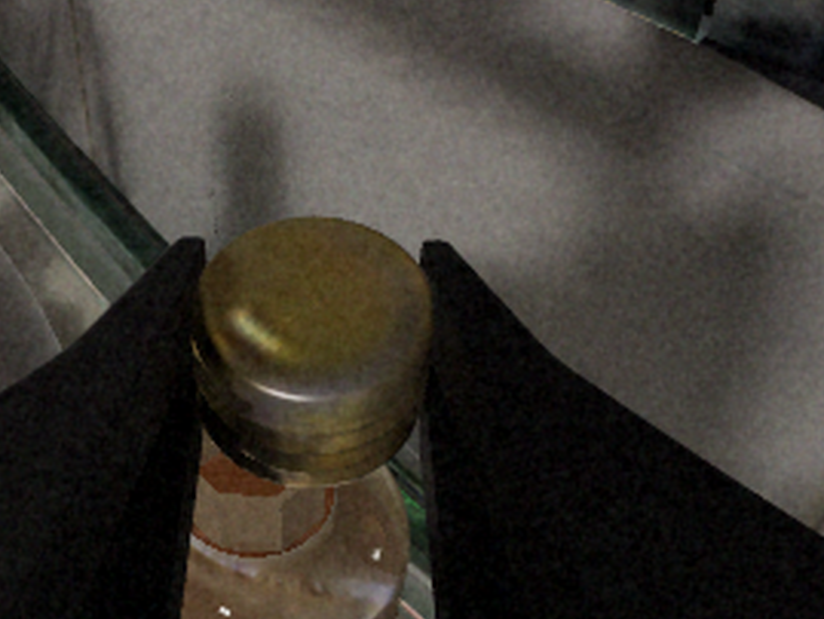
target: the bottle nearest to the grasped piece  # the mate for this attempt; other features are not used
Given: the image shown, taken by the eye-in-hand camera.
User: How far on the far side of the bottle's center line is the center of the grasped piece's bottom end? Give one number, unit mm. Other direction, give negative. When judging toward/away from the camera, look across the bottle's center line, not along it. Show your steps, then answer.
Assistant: Bottom at (308, 388), bottle at (250, 441)
Gap along the axis ≈ 17.3 mm
Pushed straight on, it lands at (307, 462)
Its miss has a component of 22.1 px to the near side
Scale that way ≈ 6.32 px/mm
Offset = 22.1 / 6.32 = 3.5 mm
Answer: -3.5

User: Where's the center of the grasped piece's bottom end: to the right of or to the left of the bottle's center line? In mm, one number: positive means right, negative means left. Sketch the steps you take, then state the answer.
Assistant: Bottom at (308, 388), bottle at (250, 441)
Gap along the axis ≈ 17.3 mm
Pushed straight on, it lands at (307, 462)
Its miss has a component of 55.7 px right
Scale that way ≈ 7.72 px/mm
Offset = 55.7 / 7.72 = 7.2 mm
Answer: 7.2

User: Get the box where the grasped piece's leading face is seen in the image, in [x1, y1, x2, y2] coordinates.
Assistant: [195, 299, 420, 487]

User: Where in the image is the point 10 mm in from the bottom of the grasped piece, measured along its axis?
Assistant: (310, 342)
